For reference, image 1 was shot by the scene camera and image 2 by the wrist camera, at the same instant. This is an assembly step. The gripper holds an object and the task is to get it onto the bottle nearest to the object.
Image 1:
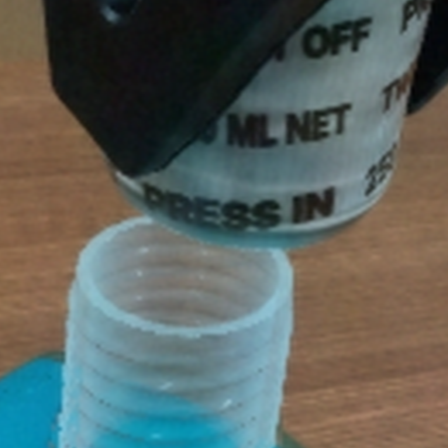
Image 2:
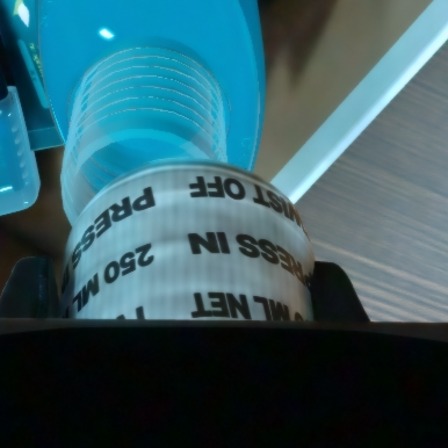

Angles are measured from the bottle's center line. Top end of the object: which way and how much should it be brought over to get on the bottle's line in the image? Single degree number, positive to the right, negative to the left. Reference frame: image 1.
-4°
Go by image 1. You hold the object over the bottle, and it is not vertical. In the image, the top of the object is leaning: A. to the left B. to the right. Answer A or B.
B
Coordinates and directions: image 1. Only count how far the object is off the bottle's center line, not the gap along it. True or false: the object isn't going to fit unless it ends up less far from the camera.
True
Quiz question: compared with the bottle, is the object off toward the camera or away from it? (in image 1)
Away from it
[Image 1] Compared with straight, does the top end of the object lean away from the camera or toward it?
toward
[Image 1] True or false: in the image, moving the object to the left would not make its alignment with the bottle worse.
True
